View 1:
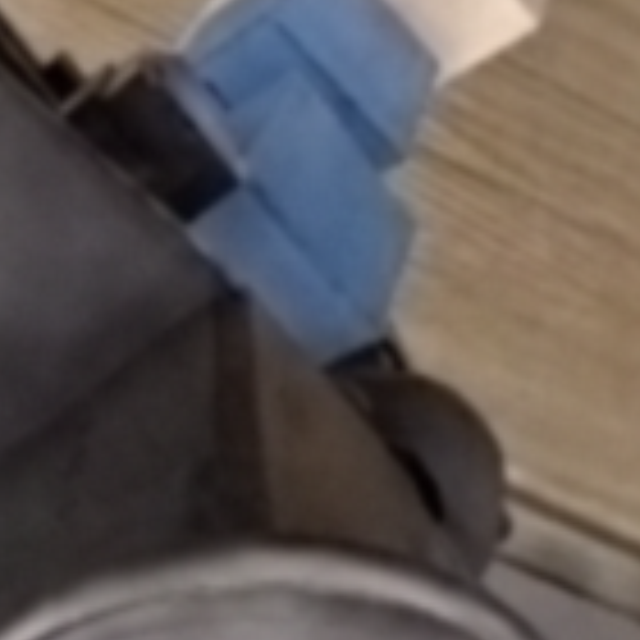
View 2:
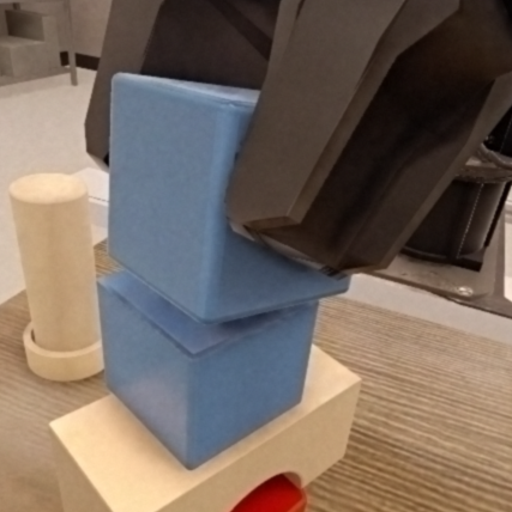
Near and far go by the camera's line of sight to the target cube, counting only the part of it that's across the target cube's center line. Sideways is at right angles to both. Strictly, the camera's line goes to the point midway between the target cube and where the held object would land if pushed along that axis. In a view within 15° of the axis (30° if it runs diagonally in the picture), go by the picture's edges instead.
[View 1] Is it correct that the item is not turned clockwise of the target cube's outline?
No

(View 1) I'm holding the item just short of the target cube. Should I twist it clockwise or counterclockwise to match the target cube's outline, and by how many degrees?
Counterclockwise, 3 degrees.

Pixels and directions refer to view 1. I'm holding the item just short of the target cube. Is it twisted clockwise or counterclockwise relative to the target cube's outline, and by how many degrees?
Clockwise, 3 degrees.

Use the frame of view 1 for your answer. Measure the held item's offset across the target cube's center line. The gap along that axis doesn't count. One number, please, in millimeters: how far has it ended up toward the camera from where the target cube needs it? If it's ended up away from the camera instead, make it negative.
-4 mm

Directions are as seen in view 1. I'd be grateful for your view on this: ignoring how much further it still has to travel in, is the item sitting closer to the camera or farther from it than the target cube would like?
farther

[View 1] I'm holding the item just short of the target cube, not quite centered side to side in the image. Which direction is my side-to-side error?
Rightward.

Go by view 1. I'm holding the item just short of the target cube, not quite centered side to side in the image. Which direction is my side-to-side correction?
Leftward.

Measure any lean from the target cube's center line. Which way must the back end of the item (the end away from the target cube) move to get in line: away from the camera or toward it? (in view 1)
Away from the camera

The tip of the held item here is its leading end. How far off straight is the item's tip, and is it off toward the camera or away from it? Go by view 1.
10°, away from the camera

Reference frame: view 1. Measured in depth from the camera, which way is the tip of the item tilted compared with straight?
Away from the camera
